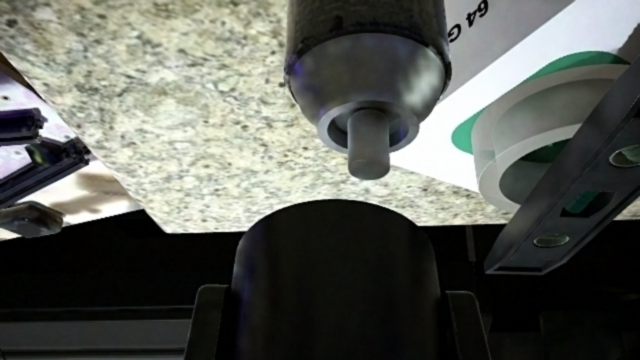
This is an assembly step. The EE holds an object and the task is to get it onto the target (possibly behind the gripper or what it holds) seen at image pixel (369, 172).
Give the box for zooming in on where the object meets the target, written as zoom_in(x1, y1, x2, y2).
zoom_in(200, 20, 540, 360)
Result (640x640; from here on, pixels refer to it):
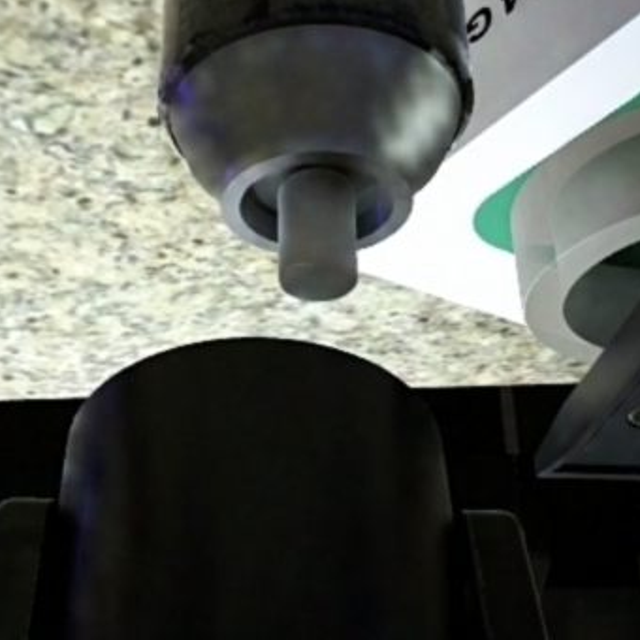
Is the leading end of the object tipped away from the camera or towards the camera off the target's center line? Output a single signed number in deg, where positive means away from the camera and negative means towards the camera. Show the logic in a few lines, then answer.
If it were straight, the object would be seen about 70° from end-on
It's seen about 54° from end-on
Its tail end leans 70 - 54 = 16° towards the camera, so its leading end points away from the camera
=> +16
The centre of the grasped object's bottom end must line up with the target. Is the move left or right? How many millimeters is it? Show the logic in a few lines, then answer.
Leading end at (253, 460), target at (318, 286)
Gap along the axis ≈ 27.5 mm
Pushed straight on, it lands at (254, 286)
Its miss has a component of 63.4 px left
Scale that way ≈ 6.68 px/mm
Offset = 63.4 / 6.68 = 9.5 mm
=> Right, 9.5 mm
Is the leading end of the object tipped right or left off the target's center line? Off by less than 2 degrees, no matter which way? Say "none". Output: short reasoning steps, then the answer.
Leading end at (253, 460)
20 mm back along its center line: (253, 590)
If it were straight, that would be at (252, 607)
The difference has a component of 2.1 px right
At about 7.84 px/mm, that's 2.1 / 7.84 = 0.3 mm
Its tail end leans asin(0.3 / 20) = 1° that way, so its leading end points left
=> none
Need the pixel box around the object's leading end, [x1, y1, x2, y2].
[68, 334, 440, 559]
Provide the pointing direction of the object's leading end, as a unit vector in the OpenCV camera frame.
[0.02, -0.71, 0.70]
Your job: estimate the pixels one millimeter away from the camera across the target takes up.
3.2
